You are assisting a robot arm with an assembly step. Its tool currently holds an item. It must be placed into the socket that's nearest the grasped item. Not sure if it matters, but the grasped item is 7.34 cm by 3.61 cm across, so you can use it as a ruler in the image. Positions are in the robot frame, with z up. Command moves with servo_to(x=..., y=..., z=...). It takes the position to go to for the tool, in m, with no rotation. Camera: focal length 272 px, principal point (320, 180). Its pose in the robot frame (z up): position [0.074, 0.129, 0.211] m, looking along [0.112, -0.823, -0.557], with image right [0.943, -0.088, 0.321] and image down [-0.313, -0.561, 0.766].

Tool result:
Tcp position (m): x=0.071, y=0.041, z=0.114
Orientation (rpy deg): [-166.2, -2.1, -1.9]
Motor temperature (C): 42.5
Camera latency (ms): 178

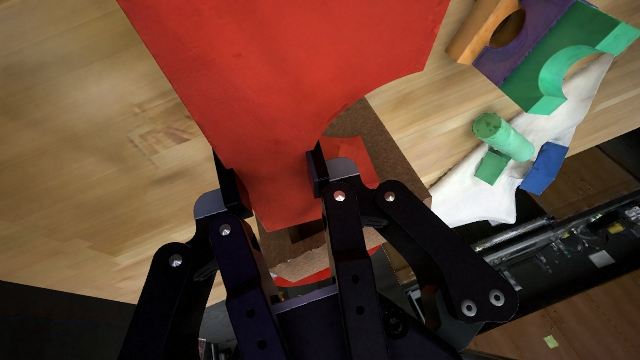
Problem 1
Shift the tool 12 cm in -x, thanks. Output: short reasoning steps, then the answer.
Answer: Now at x=0.071, y=0.041, z=0.114
Move by x=-0.120, y=0.000, z=0.000
x: 0.071 - 0.120 = -0.049
y: 0.041 + 0.000 = 0.041
z: 0.114 + 0.000 = 0.114
Final answer: servo_to(x=-0.049, y=0.041, z=0.114)

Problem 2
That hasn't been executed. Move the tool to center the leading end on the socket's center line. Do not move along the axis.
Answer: servo_to(x=0.080, y=0.043, z=0.117)
